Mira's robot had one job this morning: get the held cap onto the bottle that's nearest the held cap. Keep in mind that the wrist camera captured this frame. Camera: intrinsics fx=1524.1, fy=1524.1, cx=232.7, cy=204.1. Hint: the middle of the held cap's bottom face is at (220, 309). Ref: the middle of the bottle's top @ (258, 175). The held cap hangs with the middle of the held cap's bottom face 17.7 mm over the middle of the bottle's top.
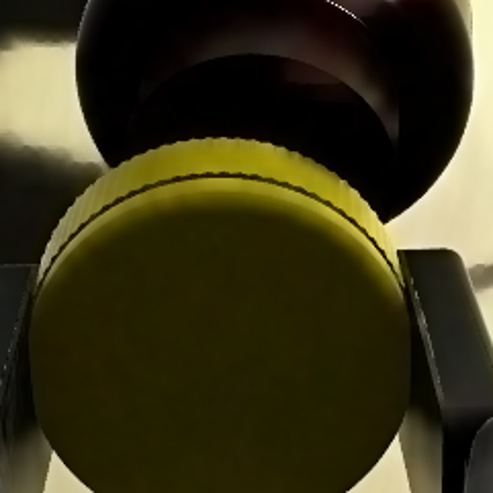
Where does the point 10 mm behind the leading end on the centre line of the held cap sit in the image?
(220, 353)
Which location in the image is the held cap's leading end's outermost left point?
(36, 286)
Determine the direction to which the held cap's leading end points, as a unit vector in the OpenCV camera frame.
[-0.01, -0.38, 0.92]
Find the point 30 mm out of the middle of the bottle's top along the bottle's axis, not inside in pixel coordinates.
(233, 340)
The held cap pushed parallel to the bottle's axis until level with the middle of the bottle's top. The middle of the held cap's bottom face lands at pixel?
(236, 217)
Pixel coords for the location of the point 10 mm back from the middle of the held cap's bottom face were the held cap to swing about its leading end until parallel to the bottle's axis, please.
(210, 369)
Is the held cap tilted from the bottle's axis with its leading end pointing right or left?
left
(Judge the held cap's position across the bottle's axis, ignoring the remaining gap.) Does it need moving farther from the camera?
No.
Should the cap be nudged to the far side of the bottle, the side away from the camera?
No
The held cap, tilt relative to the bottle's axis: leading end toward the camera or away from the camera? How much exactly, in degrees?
away, 13°
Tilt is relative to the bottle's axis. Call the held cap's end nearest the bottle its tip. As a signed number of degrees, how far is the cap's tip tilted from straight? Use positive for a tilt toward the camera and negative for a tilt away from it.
-13°
